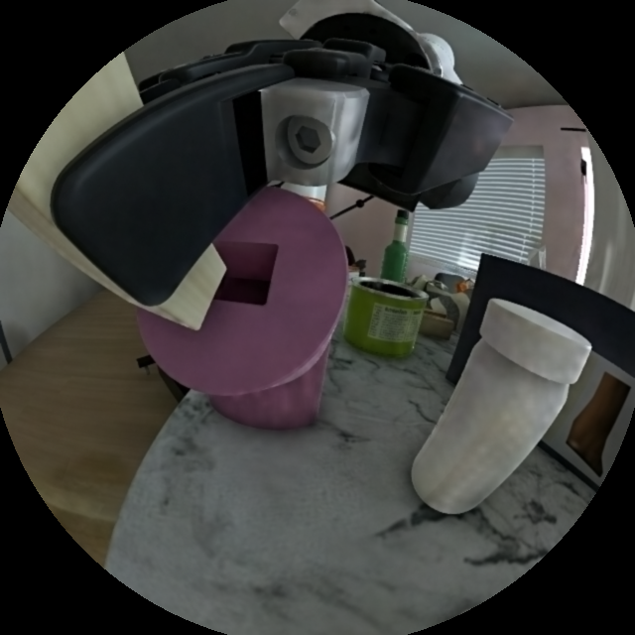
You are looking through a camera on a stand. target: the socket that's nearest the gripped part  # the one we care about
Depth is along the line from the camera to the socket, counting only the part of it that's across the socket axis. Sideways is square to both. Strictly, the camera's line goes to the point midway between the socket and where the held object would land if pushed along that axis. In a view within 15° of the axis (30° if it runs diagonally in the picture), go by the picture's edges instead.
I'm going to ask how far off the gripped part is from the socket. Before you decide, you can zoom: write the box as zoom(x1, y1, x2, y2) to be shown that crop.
zoom(50, 180, 320, 450)
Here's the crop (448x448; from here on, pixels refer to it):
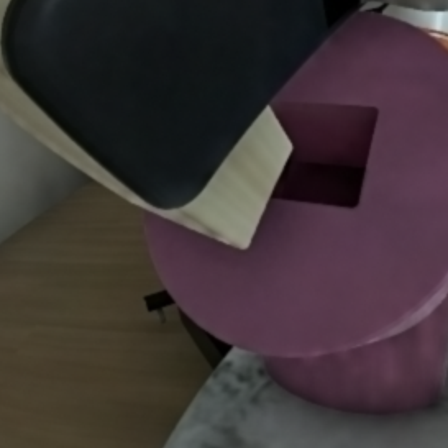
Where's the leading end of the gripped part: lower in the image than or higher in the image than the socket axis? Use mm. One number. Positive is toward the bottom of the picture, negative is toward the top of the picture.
+12.9
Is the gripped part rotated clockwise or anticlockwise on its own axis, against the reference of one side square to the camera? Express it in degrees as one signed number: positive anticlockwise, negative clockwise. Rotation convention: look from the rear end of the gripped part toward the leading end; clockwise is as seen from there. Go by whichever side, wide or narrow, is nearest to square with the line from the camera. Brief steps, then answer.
Across its leading end, its midline runs from (180, 224) to (227, 129)
Square to the camera, that would run from (171, 218) to (237, 134)
So it's rolled about 17° anticlockwise
=> +17
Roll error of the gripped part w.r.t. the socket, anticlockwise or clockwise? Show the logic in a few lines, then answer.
Across its leading end, its midline runs from (180, 224) to (227, 129)
Matched to the socket, that would run from (186, 226) to (221, 128)
So it's rolled about 9° clockwise
=> clockwise
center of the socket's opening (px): (291, 148)
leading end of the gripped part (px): (203, 175)
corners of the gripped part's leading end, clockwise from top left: (173, 117), (296, 146), (248, 253), (129, 202)
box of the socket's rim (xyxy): [212, 101, 379, 208]
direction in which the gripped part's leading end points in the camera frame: [-0.04, 0.31, 0.95]
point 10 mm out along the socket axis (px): (270, 119)
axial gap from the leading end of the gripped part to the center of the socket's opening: 14.3 mm
